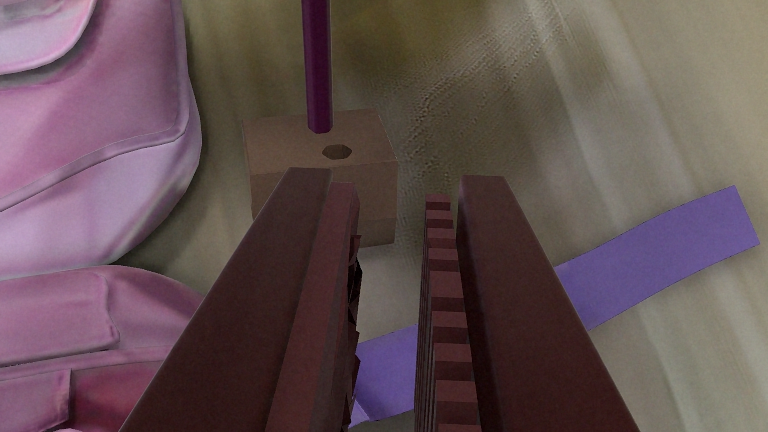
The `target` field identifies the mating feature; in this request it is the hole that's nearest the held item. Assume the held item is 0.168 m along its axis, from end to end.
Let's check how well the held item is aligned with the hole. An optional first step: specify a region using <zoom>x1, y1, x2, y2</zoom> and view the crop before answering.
<zoom>220, 0, 430, 210</zoom>
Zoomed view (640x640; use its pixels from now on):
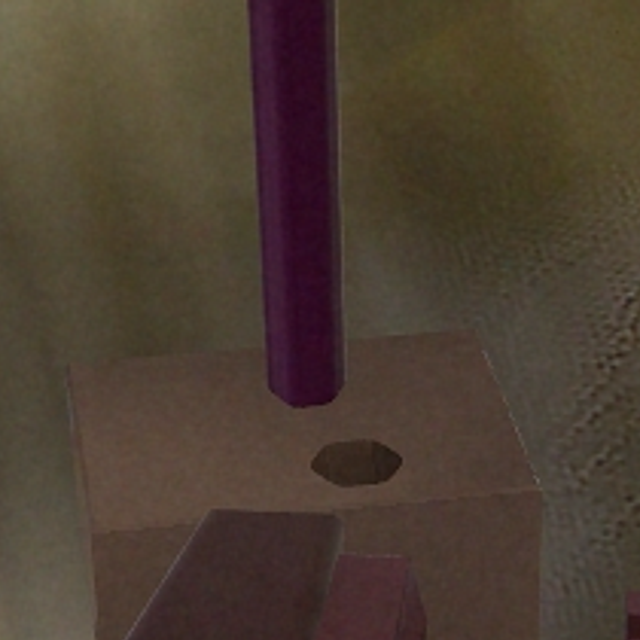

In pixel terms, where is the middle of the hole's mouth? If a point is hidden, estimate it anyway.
(356, 462)

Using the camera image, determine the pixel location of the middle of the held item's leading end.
(306, 386)

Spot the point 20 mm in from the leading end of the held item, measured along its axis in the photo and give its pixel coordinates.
(300, 228)

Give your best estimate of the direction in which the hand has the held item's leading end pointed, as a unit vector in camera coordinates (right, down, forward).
[-0.02, 0.72, 0.69]

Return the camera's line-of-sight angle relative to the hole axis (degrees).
59

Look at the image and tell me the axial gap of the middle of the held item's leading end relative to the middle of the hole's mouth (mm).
13.7

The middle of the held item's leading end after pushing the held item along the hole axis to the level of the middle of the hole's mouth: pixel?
(310, 497)

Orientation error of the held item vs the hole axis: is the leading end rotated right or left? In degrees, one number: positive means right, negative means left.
0

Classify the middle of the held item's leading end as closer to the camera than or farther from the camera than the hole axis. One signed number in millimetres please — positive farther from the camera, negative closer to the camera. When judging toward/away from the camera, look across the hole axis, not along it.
-7.1

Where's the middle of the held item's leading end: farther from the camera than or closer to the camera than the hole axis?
closer

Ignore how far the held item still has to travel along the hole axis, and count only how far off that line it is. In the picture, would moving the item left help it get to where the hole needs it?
No

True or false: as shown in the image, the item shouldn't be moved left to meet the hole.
True

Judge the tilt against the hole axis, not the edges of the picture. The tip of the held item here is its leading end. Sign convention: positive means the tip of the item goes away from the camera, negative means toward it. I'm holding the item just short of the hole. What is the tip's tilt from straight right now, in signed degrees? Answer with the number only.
9
